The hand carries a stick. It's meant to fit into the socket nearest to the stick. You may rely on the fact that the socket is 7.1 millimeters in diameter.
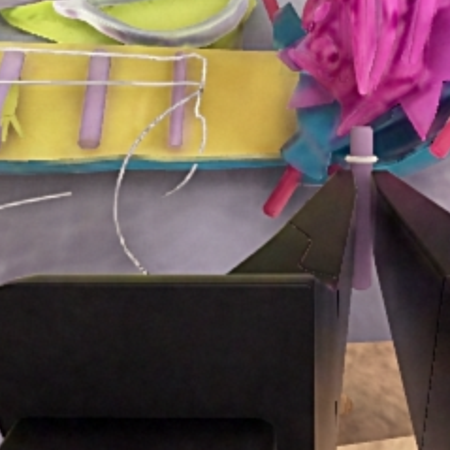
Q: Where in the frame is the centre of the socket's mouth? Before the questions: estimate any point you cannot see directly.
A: (338, 403)

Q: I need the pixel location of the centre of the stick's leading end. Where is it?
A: (360, 287)

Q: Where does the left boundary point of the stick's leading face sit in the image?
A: (349, 286)

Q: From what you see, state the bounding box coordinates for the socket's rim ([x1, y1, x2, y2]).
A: [324, 392, 353, 414]

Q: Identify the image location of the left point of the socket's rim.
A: (324, 398)

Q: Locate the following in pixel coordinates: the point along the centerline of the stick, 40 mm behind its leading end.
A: (361, 126)

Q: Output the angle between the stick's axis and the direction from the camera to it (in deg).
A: 70°

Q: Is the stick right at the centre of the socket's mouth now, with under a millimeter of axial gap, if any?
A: No

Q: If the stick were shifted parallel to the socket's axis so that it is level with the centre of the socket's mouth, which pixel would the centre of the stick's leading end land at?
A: (340, 386)

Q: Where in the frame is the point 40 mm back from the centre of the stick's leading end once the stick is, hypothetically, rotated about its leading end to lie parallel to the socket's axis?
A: (393, 130)

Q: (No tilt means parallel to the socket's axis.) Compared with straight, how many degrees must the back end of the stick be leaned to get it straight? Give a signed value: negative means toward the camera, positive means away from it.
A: -4°

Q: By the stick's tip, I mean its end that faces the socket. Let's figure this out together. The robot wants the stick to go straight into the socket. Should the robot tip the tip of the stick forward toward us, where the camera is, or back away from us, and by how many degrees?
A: Back away from us, 4 degrees.

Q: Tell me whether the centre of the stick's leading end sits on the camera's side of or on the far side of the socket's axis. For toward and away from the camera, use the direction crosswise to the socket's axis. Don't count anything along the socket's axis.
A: Far side

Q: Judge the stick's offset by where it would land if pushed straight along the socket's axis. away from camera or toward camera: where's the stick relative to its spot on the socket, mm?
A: away from camera, 6 mm
